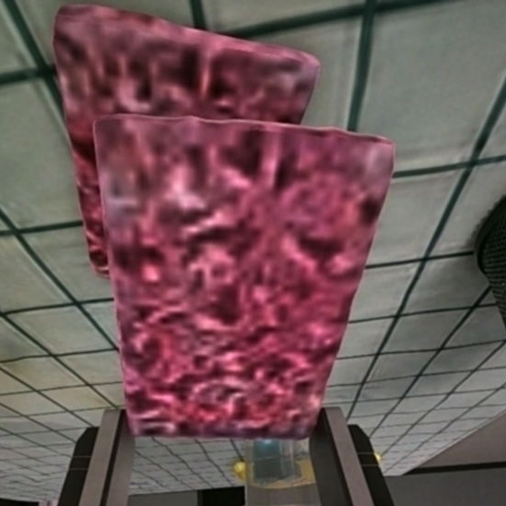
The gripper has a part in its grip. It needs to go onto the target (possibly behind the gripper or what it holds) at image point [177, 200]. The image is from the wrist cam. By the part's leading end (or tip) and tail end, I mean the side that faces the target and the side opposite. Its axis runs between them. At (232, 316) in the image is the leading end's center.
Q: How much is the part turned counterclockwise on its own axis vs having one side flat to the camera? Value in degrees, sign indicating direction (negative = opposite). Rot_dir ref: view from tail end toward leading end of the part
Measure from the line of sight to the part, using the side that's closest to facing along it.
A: -8
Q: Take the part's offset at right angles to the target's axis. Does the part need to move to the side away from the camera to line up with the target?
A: Yes
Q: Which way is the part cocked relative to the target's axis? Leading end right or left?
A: right
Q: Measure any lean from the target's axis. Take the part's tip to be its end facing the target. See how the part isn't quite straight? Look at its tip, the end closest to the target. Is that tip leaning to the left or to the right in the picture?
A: Right
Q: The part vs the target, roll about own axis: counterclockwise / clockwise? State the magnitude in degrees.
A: 5° counterclockwise
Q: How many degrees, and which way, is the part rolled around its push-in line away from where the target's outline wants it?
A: 5° counterclockwise.
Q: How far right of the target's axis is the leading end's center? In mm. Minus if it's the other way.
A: 14.1
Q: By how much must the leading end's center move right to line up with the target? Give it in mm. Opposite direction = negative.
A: -14.1
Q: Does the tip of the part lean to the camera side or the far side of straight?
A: It leans to the far side, by 25°.
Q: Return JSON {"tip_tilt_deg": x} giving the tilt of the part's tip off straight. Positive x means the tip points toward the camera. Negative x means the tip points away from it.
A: {"tip_tilt_deg": -25}
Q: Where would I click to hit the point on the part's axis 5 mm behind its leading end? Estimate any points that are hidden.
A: (233, 327)
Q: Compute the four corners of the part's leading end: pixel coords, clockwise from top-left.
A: (94, 108), (402, 129), (308, 431), (131, 427)
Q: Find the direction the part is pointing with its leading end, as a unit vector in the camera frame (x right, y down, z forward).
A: [-0.02, -0.64, 0.77]
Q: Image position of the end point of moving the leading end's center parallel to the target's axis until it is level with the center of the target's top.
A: (223, 194)
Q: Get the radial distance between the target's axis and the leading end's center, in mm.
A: 14.2
